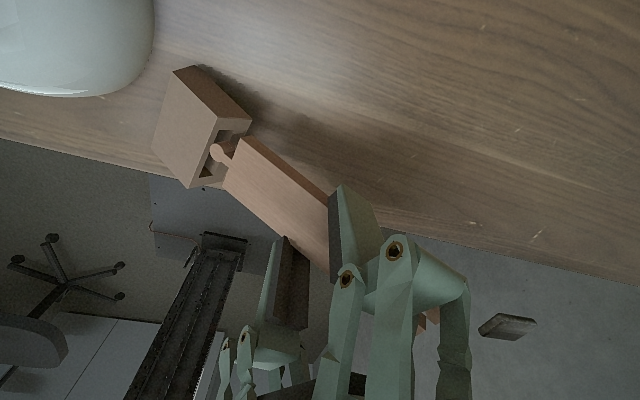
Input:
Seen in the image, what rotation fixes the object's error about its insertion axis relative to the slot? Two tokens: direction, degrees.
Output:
clockwise 4.4
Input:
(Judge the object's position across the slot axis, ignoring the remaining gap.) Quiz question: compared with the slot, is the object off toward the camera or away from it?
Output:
Toward it
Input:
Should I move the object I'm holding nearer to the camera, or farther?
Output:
I should move it farther.
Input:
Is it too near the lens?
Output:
Yes
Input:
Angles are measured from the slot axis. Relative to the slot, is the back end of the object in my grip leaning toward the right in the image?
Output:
Yes
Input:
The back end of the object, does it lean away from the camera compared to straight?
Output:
Yes
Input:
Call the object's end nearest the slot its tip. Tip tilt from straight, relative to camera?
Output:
3.5° toward the camera.
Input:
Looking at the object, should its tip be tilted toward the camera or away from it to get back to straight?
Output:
away
